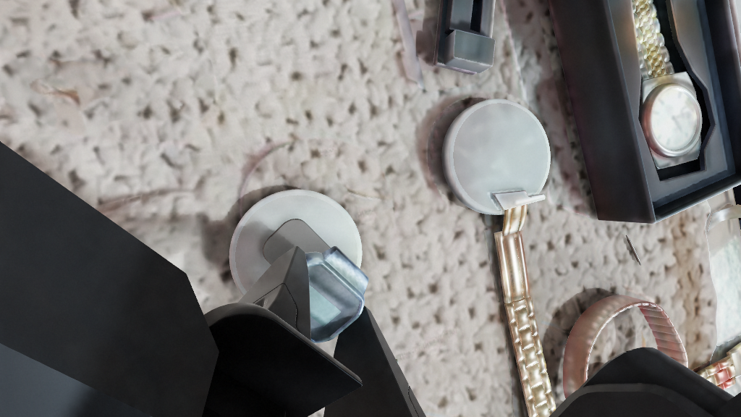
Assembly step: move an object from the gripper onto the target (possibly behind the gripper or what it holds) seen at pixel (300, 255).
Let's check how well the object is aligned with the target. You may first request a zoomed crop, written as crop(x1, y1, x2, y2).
crop(220, 187, 450, 417)
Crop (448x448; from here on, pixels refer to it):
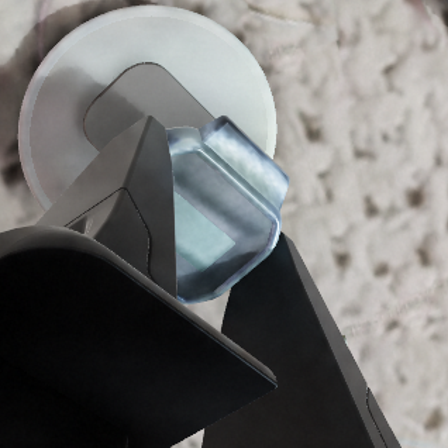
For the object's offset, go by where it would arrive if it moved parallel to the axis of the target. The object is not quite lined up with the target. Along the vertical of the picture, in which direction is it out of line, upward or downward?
Downward
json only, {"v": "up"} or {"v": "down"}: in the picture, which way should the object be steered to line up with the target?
{"v": "up"}
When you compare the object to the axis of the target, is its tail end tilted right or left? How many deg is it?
right, 2°
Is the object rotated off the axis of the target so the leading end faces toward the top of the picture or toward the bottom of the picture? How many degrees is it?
up, 22°
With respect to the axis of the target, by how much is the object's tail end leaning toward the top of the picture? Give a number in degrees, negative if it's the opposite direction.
-22
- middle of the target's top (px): (157, 134)
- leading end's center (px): (183, 206)
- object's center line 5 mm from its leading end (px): (187, 222)
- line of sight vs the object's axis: 36°
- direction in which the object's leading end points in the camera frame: [-0.28, -0.39, 0.88]
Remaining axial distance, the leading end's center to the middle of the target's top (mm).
Hard to tell when looking along the axis: probably 13 to 31 mm. A side view would settle it.
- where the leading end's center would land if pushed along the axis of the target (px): (172, 185)
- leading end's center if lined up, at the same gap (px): (166, 148)
